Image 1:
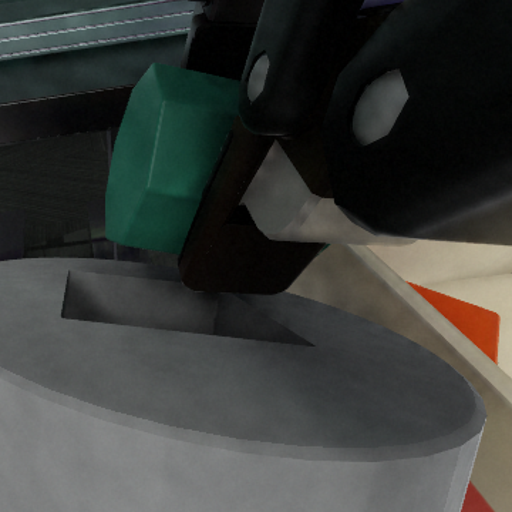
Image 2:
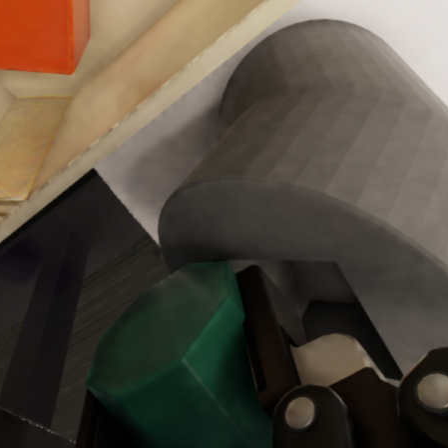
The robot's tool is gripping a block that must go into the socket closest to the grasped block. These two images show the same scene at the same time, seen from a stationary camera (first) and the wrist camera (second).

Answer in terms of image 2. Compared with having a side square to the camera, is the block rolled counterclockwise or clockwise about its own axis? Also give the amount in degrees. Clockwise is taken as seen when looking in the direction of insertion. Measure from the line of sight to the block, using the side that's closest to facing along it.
clockwise, 34°
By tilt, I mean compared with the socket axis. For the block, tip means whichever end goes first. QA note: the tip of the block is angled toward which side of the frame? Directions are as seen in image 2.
Right
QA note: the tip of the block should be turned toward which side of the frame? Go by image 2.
Left
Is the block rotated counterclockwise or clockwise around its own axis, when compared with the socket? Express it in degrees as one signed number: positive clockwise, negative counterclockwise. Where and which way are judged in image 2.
-7
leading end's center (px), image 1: (194, 256)
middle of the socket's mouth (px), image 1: (160, 298)
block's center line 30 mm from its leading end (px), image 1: (220, 125)
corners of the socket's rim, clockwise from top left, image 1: (68, 270), (221, 286), (317, 347), (57, 318)
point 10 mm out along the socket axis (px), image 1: (167, 252)
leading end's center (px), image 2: (250, 321)
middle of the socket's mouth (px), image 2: (303, 317)
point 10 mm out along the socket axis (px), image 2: (287, 350)
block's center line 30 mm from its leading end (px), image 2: (176, 427)
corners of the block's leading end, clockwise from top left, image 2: (185, 262), (230, 259), (319, 383), (267, 371)
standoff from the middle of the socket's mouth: 9.0 mm
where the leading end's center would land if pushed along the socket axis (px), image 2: (266, 293)
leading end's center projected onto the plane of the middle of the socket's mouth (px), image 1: (188, 293)
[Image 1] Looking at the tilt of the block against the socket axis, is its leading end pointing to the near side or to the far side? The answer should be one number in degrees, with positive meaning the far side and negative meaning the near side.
-4
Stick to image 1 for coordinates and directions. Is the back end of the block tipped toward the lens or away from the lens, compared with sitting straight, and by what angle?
Away from the lens, 4°
